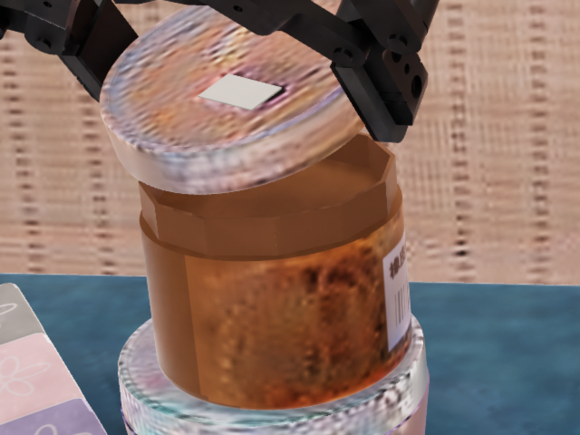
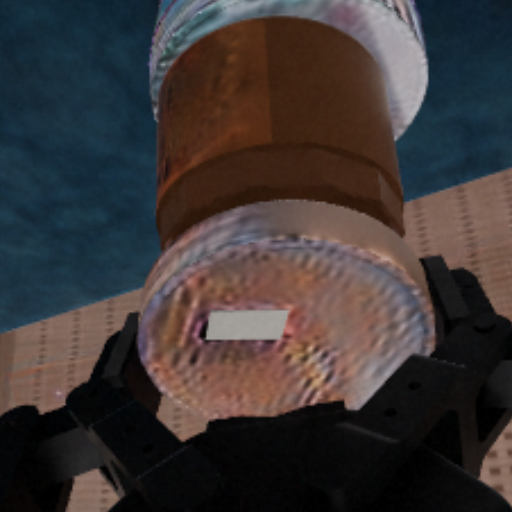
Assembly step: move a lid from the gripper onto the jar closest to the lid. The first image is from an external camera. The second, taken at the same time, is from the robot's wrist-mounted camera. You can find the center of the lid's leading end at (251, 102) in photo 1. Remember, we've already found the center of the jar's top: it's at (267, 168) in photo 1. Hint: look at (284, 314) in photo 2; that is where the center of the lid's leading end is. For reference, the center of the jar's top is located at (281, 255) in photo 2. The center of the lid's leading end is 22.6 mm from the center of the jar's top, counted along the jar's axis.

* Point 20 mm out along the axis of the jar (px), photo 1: (260, 105)
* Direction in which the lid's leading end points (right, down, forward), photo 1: [0.27, 0.75, 0.60]
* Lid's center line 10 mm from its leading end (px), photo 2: (285, 339)
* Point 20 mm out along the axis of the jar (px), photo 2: (285, 312)
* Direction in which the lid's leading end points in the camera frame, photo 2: [-0.01, -0.74, 0.67]
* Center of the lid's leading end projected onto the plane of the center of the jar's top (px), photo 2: (279, 248)
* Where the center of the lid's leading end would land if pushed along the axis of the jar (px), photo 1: (259, 173)
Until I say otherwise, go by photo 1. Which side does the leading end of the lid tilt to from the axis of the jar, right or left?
Right
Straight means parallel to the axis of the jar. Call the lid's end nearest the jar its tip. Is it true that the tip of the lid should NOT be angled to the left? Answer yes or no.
no
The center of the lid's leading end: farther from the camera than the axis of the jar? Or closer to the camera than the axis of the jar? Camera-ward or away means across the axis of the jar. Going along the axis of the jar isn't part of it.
Closer
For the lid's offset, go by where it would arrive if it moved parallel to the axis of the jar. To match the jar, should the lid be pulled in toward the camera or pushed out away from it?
Pushed out
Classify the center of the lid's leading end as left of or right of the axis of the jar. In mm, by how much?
Left, 3 mm
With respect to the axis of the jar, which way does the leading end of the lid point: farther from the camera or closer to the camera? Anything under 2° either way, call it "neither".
Farther
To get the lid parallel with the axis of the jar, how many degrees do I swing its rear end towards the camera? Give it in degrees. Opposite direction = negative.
-14
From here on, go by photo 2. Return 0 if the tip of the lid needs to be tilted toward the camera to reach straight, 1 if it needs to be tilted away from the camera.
0
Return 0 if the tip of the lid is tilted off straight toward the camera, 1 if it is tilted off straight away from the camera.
1
